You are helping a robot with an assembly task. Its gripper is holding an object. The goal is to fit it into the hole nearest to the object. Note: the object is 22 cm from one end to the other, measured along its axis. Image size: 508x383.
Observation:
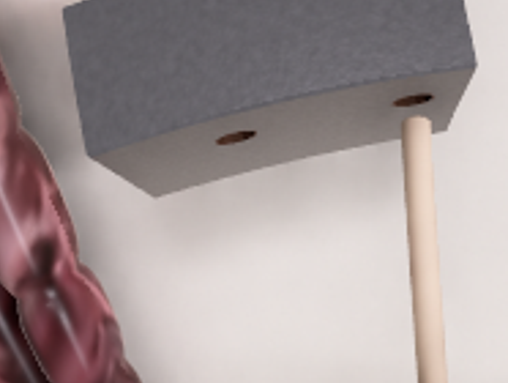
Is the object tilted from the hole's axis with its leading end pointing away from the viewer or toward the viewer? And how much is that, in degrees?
Away, 8 degrees
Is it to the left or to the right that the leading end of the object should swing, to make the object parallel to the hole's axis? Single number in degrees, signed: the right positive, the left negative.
-7
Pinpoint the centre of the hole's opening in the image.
(413, 100)
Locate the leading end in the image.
(415, 120)
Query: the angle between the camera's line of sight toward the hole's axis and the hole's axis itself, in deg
75 degrees
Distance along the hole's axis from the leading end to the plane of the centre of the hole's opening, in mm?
3.1 mm
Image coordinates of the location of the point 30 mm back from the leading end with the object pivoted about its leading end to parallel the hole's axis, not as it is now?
(453, 317)
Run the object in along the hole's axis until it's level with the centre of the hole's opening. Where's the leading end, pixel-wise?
(411, 100)
